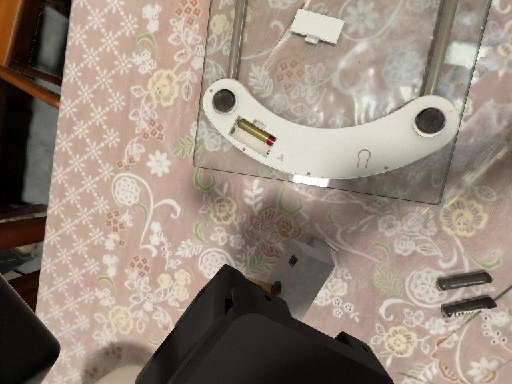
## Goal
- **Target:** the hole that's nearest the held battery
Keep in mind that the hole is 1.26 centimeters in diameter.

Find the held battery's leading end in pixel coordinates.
(273, 291)
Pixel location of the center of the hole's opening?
(276, 288)
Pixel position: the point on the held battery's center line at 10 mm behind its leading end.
(265, 288)
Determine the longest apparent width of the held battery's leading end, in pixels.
12 px
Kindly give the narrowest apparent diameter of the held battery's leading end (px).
8 px
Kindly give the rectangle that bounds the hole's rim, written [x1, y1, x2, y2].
[272, 280, 281, 296]
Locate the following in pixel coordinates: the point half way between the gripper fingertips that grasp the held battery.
(227, 274)
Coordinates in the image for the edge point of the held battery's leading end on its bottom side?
(272, 297)
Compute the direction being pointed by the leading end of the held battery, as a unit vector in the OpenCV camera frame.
[0.73, 0.43, 0.53]
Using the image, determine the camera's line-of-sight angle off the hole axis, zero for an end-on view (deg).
53°
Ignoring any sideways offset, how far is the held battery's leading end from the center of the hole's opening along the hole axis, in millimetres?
2.7 mm
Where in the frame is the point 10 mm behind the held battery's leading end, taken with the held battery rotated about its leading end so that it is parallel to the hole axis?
(264, 288)
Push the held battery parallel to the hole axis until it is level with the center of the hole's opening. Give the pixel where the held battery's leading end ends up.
(276, 292)
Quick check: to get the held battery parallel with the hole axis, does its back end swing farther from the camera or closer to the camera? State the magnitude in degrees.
farther, 8°
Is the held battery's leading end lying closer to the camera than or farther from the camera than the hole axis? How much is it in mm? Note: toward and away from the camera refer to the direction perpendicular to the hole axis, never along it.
closer, 0.1 mm
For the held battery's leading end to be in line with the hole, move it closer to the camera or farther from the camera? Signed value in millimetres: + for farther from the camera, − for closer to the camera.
+0.1
